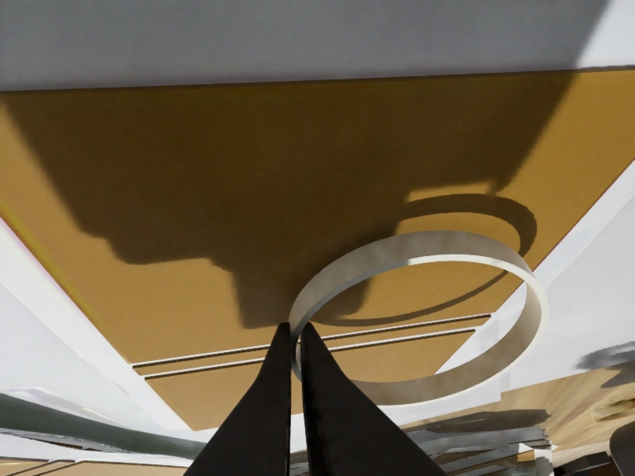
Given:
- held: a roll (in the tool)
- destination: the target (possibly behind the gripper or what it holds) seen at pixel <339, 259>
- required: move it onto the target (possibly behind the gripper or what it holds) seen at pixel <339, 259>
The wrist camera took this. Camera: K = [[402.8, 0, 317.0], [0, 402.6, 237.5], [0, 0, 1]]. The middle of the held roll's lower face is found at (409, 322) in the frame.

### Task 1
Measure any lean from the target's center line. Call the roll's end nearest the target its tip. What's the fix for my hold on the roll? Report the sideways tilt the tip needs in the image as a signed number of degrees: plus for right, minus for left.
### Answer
-2°
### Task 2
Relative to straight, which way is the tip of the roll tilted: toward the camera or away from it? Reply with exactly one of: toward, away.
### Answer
away
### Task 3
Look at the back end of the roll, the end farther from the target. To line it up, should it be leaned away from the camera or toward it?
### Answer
Away
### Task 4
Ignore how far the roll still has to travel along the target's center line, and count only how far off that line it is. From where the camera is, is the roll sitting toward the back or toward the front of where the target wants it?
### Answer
back
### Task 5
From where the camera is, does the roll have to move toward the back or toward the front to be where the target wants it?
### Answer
front
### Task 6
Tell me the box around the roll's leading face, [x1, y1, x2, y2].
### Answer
[288, 230, 533, 385]
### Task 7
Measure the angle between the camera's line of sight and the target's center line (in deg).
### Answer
58 degrees
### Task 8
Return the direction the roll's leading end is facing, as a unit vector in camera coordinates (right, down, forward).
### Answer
[-0.08, -0.66, 0.75]
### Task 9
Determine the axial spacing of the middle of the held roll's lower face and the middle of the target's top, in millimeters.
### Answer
14 mm
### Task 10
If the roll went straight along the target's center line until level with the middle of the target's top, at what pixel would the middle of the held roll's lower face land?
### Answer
(397, 287)
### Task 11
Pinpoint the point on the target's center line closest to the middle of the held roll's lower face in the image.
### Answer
(348, 298)
